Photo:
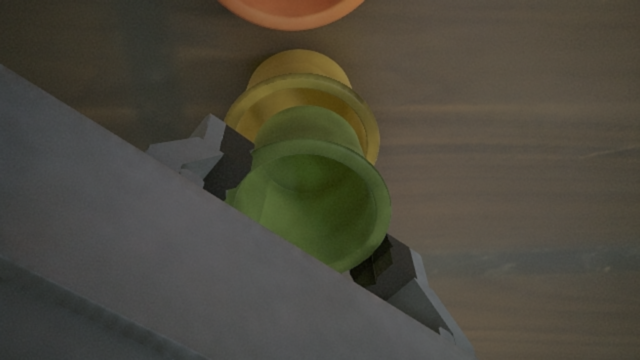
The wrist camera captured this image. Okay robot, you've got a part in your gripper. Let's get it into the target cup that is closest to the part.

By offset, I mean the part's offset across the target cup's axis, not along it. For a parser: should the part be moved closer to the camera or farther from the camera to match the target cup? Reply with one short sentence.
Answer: It should be moved farther from the camera.

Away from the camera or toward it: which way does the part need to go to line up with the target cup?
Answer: away

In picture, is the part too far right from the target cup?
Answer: Yes

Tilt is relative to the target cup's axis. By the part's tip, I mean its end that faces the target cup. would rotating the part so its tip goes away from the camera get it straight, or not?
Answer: no

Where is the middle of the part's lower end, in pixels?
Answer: (306, 152)

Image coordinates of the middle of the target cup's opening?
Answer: (300, 149)

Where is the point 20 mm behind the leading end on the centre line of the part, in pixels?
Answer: (305, 183)

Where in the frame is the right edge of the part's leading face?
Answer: (360, 151)

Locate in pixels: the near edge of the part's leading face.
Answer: (305, 103)

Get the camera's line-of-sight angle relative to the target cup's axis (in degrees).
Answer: 33

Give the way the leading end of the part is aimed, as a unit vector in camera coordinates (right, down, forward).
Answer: [-0.01, -0.54, 0.84]

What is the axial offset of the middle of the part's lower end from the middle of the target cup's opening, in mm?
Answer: 3.3

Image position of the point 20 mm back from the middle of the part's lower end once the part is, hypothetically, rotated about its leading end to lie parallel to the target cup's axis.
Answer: (307, 186)

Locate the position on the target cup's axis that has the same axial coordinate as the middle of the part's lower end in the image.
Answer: (300, 154)

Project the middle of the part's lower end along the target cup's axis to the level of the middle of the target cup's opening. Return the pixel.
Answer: (306, 146)

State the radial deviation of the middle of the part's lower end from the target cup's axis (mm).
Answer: 2.3
